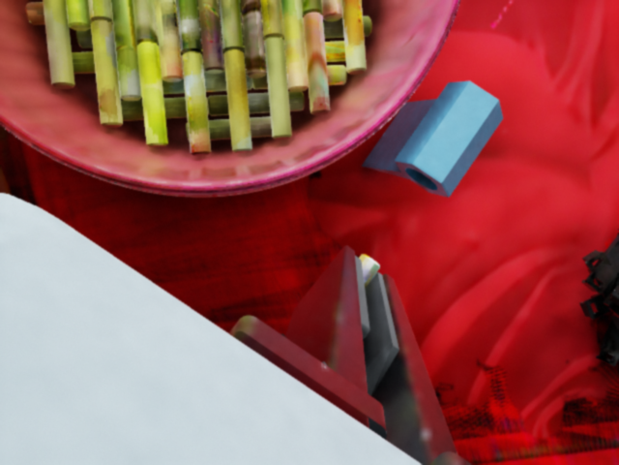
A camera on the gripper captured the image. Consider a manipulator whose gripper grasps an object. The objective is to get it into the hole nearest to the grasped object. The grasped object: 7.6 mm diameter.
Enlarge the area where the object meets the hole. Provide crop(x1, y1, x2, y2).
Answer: crop(340, 140, 490, 290)
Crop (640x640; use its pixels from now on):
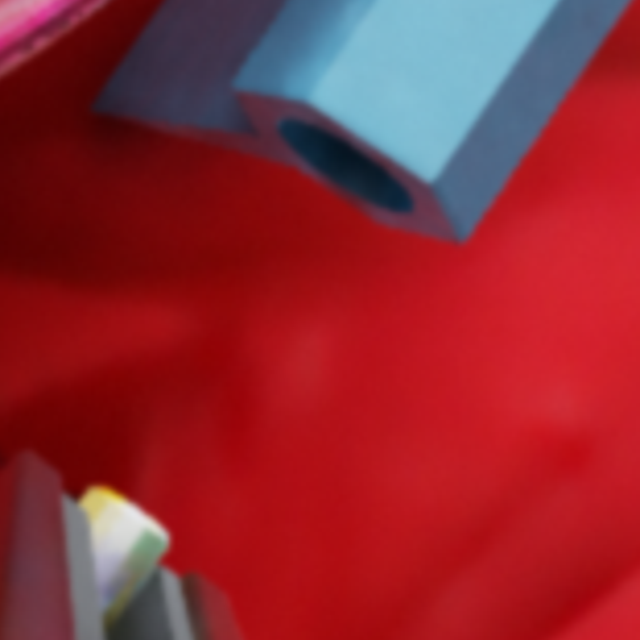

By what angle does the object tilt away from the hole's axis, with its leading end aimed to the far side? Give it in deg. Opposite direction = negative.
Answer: -1.3

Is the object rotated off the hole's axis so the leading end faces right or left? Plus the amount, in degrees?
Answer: 0.8° right

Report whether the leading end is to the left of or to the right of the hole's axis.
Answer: right

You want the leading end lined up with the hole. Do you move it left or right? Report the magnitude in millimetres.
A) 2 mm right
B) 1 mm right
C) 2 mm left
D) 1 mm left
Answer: C

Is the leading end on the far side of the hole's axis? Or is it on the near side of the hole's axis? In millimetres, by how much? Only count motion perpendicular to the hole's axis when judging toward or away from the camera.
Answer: 3 mm to the near side

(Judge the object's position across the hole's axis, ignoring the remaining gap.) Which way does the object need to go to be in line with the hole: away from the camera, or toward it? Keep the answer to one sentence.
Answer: It needs to go away from the camera.
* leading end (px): (134, 509)
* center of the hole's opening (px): (345, 166)
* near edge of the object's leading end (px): (136, 507)
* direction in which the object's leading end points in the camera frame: [0.58, -0.81, 0.02]
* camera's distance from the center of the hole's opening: 17.6 cm
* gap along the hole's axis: 32 mm
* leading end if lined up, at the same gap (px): (116, 499)
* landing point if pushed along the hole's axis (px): (367, 170)
